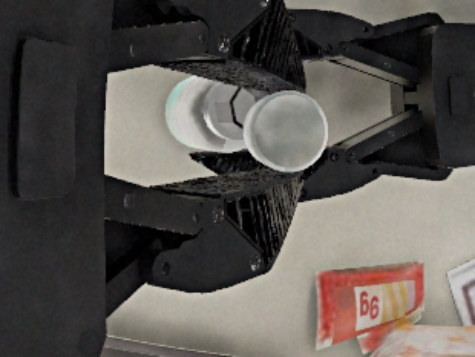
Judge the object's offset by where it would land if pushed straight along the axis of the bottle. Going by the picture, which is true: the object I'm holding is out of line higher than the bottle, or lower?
lower
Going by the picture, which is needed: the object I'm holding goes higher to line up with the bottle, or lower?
higher
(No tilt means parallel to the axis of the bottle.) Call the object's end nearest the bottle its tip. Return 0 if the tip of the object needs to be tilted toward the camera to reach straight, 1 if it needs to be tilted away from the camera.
0
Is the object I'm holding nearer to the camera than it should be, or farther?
It's farther than it should be.
